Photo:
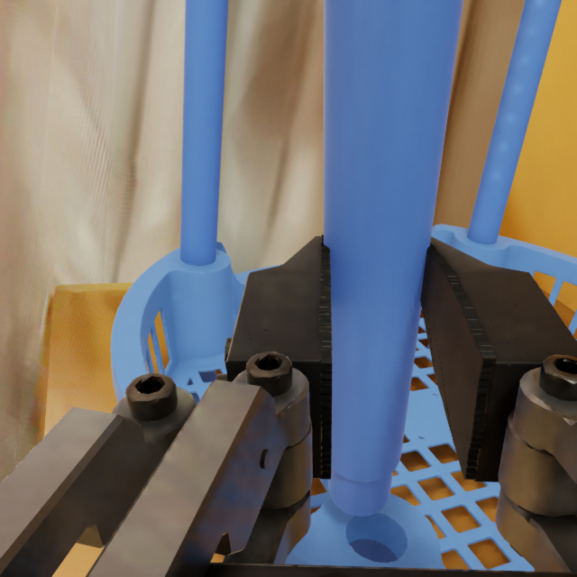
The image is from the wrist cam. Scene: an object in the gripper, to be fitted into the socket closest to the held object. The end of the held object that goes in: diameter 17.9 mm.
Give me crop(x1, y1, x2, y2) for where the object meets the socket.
crop(180, 227, 530, 577)
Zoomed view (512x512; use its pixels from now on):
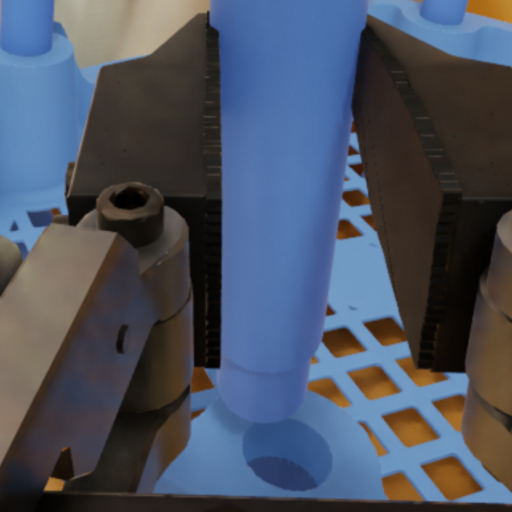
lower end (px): (261, 384)
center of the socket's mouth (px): (287, 452)
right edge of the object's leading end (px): (306, 395)
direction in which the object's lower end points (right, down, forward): [0.04, 0.78, 0.63]
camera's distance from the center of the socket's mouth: 19.8 cm
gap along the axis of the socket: 16.6 mm
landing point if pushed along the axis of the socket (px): (249, 443)

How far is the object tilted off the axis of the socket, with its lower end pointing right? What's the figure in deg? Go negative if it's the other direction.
4

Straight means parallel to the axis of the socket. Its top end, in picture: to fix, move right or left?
right

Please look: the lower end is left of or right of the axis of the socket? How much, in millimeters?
left, 7.8 mm

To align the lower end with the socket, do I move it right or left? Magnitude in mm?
right, 7.8 mm

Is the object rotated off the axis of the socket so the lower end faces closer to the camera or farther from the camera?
farther

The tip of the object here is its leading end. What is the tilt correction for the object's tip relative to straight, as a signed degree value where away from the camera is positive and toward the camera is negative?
-14°
